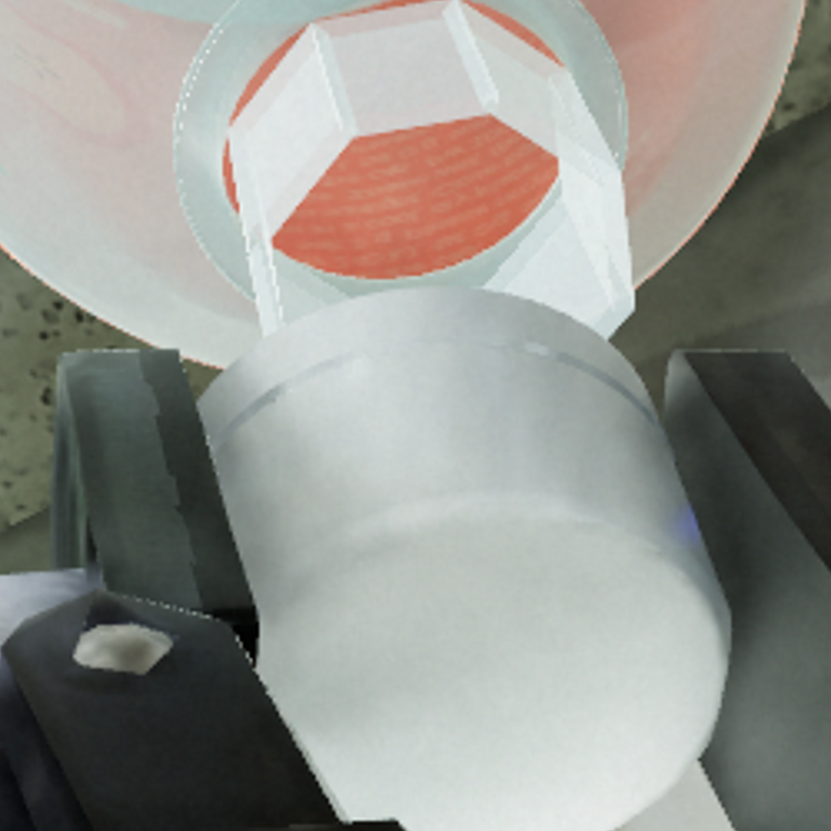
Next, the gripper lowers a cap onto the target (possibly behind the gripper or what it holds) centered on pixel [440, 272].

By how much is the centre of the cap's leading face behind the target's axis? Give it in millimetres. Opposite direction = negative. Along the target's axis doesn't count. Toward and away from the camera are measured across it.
8
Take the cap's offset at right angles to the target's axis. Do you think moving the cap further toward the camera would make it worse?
No
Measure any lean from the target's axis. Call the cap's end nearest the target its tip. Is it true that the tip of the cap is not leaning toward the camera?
No
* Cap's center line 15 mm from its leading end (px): (455, 645)
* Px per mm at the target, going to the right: 15.6
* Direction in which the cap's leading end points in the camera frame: [0.01, -0.56, 0.83]
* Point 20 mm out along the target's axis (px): (490, 425)
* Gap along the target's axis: 10 mm
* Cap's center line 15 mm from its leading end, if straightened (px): (446, 612)
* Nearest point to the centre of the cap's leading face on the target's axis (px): (464, 347)
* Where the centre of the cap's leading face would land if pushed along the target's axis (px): (389, 399)
